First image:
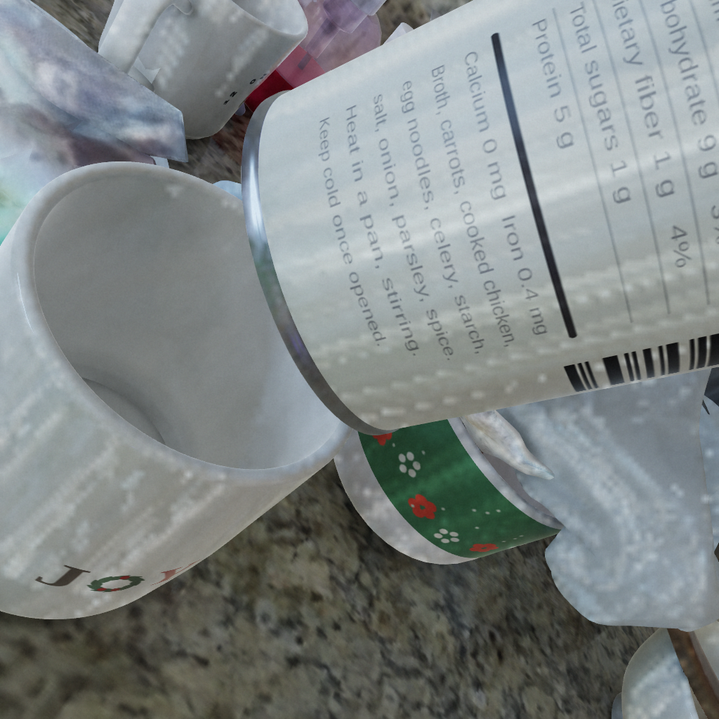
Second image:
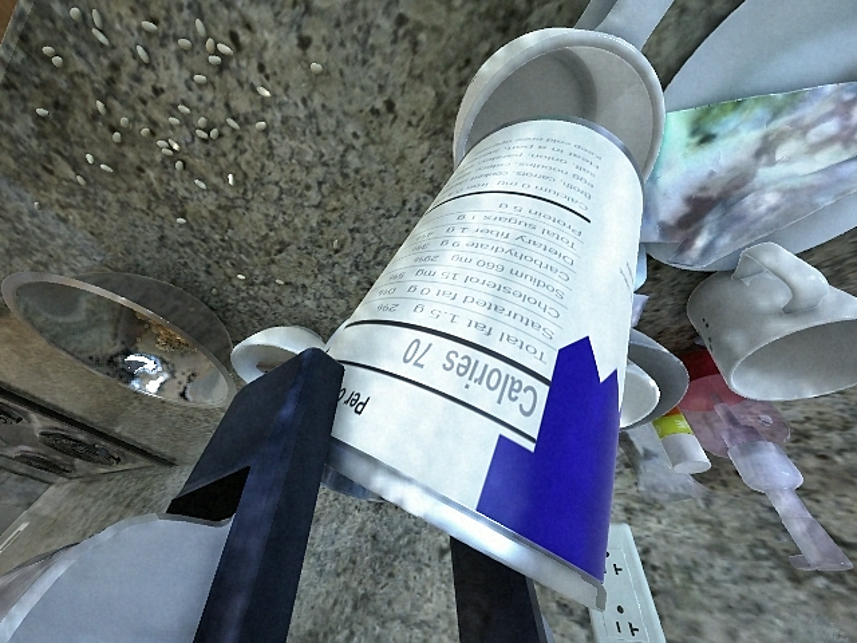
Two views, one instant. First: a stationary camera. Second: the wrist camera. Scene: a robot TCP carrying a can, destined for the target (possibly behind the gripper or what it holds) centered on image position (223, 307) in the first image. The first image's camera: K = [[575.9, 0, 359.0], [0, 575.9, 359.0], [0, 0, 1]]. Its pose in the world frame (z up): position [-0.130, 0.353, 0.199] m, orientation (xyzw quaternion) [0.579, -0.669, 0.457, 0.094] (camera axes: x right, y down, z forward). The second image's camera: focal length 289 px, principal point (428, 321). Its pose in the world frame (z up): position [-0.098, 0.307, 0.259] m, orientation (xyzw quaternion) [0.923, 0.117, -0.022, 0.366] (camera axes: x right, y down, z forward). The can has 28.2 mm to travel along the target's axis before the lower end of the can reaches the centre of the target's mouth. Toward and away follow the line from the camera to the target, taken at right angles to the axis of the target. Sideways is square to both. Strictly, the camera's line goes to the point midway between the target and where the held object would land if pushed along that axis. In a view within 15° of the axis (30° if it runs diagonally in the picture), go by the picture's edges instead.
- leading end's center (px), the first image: (346, 267)
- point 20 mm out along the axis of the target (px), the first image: (271, 256)
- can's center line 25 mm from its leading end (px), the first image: (454, 232)
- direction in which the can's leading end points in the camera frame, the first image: [-0.89, 0.22, 0.40]
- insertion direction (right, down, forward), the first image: [-0.65, 0.50, 0.56]
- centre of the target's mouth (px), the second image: (550, 167)
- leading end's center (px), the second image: (533, 216)
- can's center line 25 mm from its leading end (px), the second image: (517, 256)
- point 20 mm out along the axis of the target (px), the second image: (558, 181)
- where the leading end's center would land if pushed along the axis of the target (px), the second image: (525, 193)
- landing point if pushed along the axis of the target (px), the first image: (274, 334)
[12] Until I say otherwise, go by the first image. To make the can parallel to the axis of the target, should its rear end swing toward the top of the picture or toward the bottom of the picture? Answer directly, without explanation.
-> up
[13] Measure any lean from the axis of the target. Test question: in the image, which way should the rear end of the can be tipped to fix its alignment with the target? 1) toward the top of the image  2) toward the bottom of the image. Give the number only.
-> 1
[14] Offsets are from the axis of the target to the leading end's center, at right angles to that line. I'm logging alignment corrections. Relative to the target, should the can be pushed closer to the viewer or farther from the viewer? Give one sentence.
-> It should be pushed closer to the viewer.
